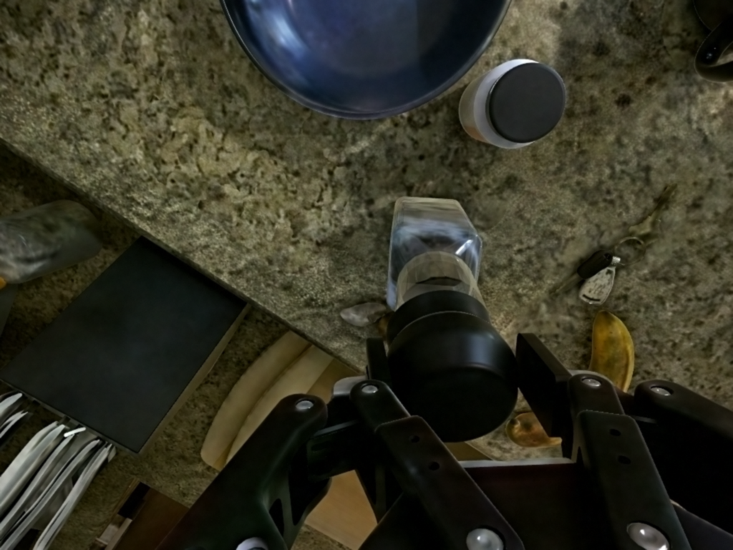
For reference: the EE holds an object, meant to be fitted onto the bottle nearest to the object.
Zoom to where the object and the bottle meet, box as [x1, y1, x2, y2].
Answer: [330, 230, 570, 470]
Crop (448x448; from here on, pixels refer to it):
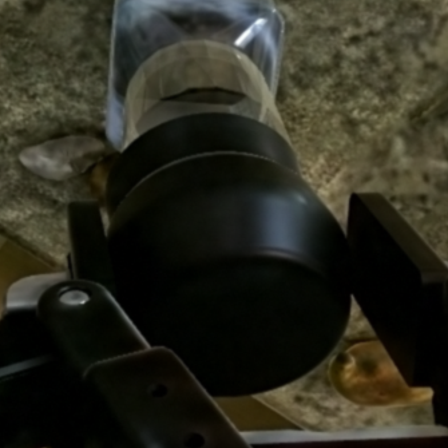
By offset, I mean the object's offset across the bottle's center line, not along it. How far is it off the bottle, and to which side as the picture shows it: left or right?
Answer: 2.0 mm to the left
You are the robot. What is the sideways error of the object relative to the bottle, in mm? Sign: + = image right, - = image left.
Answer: -2.0 mm
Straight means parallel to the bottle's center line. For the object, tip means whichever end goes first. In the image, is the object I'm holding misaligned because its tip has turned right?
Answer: No
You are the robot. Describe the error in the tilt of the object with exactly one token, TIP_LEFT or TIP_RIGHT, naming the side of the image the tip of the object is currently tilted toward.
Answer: TIP_LEFT
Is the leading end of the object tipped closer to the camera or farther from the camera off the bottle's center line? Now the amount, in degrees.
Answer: Closer, 12.8°
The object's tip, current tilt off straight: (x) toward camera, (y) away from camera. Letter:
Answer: x
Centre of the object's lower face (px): (202, 191)
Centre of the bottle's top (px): (206, 168)
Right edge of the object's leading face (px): (300, 173)
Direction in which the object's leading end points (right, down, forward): [-0.02, -0.54, 0.84]
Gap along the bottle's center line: 11.5 mm
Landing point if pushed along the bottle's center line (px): (198, 169)
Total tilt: 13.4°
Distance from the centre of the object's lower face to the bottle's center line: 2.0 mm
